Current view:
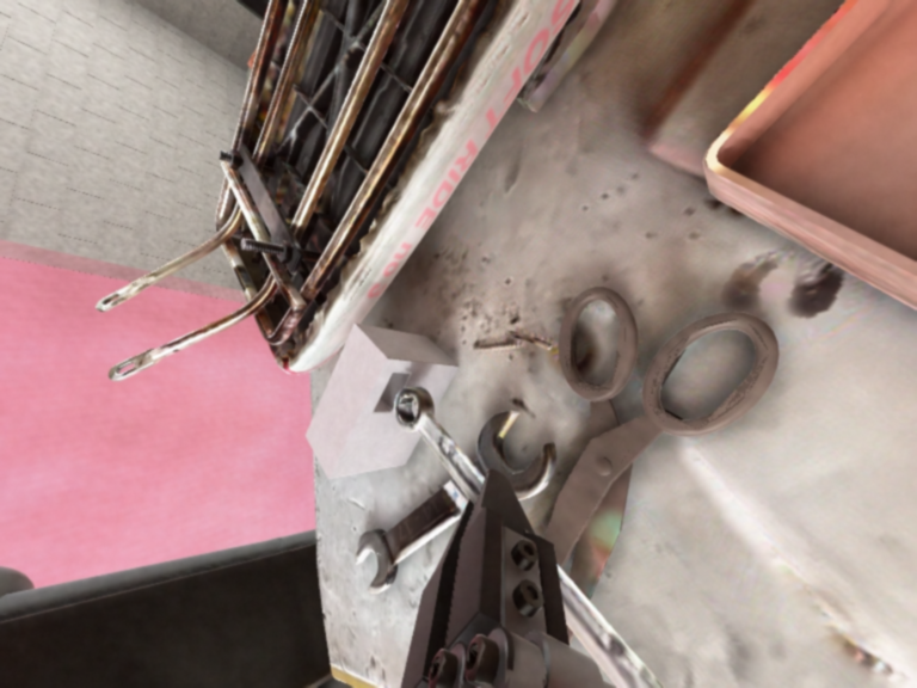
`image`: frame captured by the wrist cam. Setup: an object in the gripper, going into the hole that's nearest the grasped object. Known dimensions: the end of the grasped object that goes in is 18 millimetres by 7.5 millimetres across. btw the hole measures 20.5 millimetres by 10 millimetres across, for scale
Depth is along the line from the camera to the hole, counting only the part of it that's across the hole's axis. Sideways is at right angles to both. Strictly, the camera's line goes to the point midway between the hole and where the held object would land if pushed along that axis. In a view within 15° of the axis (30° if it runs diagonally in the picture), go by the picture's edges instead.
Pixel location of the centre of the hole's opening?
(391,392)
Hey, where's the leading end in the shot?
(402,394)
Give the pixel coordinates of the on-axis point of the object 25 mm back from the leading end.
(435,435)
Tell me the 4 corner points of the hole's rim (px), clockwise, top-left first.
(392,372), (410,373), (391,411), (373,412)
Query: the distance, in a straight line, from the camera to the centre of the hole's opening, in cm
15.5 cm
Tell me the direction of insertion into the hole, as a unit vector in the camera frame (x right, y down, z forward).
[-0.62, -0.51, 0.60]
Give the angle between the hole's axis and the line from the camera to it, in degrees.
51
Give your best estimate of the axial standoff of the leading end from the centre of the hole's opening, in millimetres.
4
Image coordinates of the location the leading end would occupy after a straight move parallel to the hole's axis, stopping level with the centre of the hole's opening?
(397,389)
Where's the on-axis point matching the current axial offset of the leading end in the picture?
(396,398)
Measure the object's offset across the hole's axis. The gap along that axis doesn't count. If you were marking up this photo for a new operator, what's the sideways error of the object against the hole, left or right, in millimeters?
Right, 3 mm
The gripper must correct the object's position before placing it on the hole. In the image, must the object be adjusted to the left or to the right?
To the left
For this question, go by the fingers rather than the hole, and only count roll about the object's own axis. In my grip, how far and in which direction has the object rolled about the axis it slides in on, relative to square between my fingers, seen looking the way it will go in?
6° counterclockwise
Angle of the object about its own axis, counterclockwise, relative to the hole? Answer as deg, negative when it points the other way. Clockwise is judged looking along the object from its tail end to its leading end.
6
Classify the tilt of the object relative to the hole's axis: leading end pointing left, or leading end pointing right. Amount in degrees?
1° right
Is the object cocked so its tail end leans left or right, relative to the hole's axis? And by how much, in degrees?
1° left
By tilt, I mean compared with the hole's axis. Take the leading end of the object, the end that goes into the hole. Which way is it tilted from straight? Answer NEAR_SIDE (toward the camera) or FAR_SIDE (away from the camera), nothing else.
NEAR_SIDE
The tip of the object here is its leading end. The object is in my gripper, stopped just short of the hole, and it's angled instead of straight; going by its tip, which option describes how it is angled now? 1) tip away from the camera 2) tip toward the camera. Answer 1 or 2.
2
